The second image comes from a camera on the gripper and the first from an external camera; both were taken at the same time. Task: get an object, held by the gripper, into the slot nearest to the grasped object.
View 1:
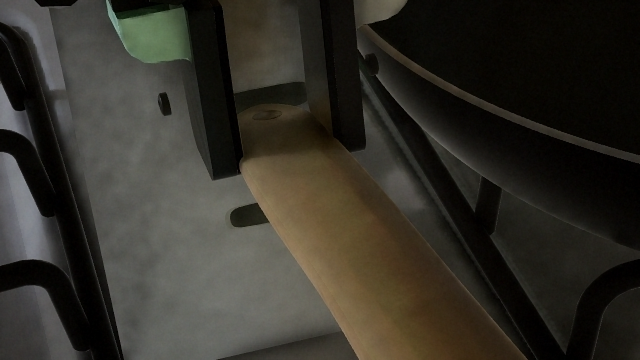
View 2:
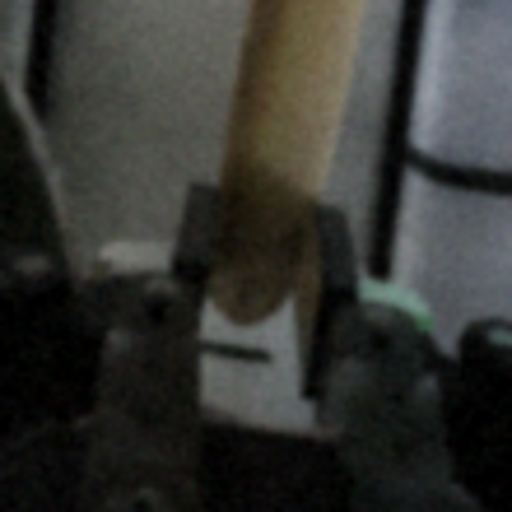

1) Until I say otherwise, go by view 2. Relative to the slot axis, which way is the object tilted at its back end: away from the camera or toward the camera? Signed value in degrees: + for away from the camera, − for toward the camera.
-21
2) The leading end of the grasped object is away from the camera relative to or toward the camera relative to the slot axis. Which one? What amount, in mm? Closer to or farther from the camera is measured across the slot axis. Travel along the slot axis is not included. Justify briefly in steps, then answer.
View 2: leading end at (242, 317), slot at (224, 350)
View 1: leading end at (260, 116), slot at (263, 100)
Let g be the gap along the axis, d the offset away from view 2's camera, and s the offset to the right in view 2
s ≈ 2.5 mm
In view 2 it looks 7.1 mm out along the axis: 0.93 g + 0.37 d = 7.1
In view 1 it looks 3.1 mm out along the axis: 0.61 g + 0.76 d - 0.22 s = 3.1
Solving: g = 8.4 mm, d = -1.9 mm
So: Toward, 1.9 mm
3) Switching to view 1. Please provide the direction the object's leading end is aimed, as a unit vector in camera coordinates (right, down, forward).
[-0.24, -0.29, 0.93]
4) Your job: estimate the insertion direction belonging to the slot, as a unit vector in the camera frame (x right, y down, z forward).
[-0.26, -0.61, 0.75]
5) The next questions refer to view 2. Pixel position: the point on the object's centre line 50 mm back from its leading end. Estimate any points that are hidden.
(282, 110)
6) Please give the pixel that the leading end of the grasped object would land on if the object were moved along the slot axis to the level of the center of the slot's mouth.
(234, 356)
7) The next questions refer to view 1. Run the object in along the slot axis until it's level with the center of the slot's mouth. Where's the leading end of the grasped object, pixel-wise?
(252, 94)
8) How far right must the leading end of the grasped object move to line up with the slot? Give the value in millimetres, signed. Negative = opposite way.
1.8
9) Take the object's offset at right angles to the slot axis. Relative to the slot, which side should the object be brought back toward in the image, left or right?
Right
